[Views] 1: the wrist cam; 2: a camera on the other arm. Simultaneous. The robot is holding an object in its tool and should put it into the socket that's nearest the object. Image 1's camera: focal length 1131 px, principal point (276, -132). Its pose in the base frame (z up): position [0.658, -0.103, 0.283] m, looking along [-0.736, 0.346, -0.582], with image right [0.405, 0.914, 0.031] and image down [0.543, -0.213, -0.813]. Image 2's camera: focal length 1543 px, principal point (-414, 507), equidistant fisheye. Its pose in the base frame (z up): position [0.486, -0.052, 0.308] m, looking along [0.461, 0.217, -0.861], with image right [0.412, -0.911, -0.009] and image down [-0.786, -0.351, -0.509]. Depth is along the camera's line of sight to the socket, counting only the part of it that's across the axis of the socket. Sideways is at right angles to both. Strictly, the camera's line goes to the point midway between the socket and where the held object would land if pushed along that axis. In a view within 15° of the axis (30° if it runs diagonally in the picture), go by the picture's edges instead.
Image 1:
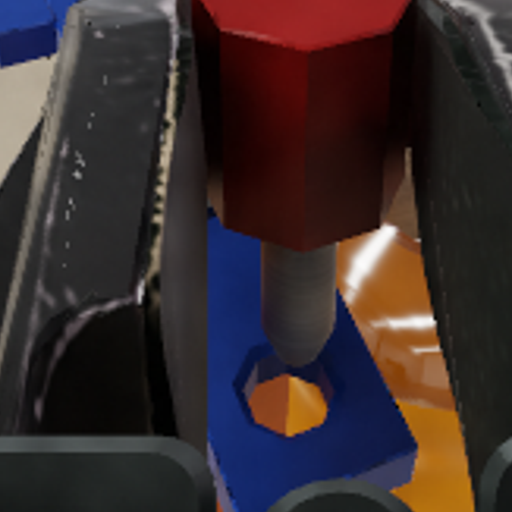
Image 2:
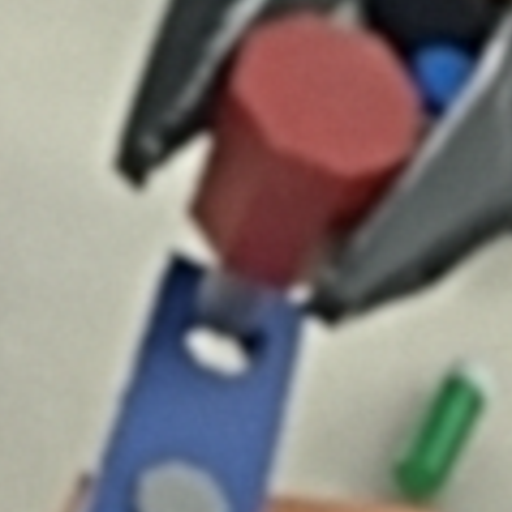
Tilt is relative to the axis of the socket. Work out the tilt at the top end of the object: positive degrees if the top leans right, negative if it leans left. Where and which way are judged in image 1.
-2°
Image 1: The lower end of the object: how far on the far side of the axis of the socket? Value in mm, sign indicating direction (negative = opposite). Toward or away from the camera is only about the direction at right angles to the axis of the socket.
2.2
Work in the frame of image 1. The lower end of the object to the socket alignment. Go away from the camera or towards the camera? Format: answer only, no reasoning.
towards
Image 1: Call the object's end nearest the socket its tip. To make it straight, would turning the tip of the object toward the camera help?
No
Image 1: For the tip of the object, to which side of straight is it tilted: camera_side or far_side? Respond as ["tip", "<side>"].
["tip", "camera_side"]
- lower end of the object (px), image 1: (297, 350)
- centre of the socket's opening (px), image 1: (289, 386)
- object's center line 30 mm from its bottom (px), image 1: (302, 101)
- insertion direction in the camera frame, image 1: [-0.03, 0.81, 0.58]
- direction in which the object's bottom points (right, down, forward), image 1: [-0.01, 0.90, 0.44]
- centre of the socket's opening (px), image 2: (226, 334)
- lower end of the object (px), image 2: (219, 326)
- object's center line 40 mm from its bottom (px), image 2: (323, 103)
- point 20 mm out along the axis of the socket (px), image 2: (286, 218)
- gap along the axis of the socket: 2.7 mm
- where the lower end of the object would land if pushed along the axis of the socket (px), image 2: (212, 340)
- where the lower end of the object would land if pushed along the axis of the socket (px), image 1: (295, 365)
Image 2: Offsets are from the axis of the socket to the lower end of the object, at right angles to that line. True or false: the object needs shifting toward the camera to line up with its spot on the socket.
False
